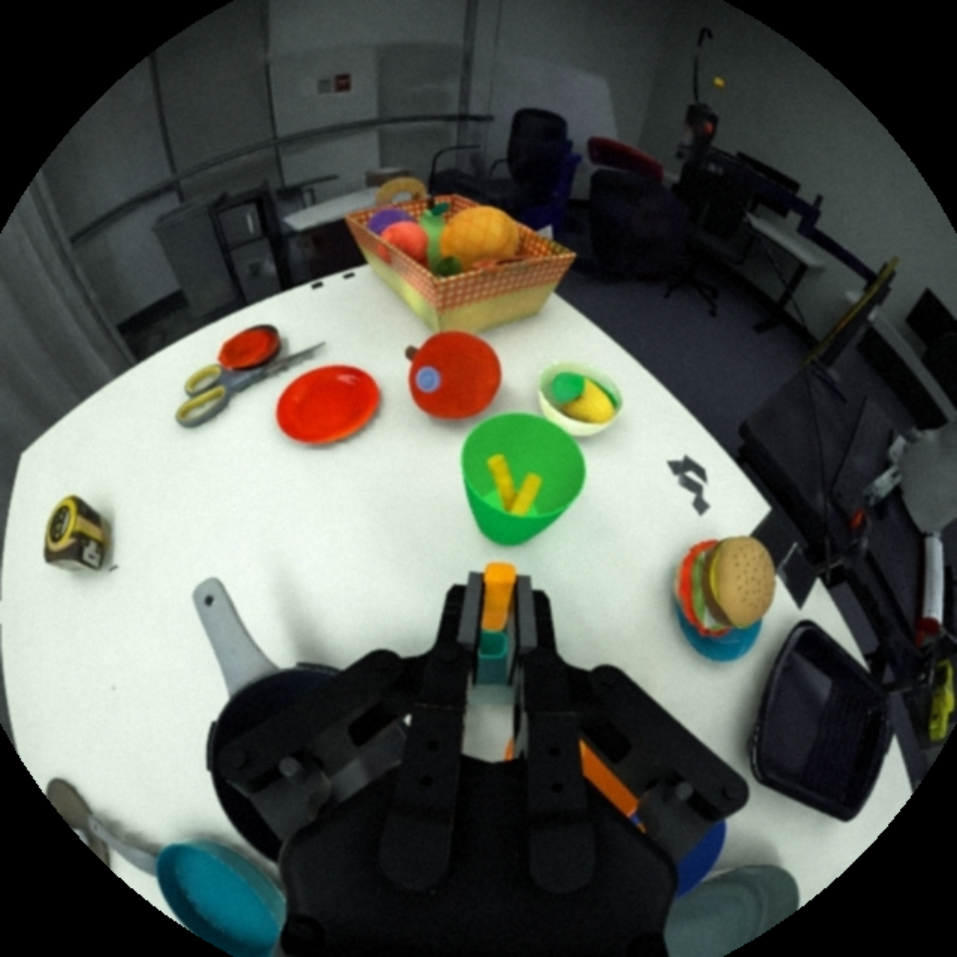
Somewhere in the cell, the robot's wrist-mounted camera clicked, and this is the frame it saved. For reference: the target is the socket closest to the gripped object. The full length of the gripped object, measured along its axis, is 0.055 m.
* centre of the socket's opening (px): (489, 644)
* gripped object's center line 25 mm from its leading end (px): (495, 603)
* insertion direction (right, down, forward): [0.04, 0.77, 0.64]
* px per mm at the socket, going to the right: 1.9
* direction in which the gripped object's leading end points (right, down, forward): [-0.02, 0.66, 0.75]
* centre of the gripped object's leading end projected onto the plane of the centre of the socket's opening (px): (493, 640)

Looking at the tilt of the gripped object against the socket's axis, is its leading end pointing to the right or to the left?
left

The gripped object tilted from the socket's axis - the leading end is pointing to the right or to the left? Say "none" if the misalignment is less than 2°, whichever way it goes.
left

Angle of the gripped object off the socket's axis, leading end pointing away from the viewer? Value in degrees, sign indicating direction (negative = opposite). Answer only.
8.9

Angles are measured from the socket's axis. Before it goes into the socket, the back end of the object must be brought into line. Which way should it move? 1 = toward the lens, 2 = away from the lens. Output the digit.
2
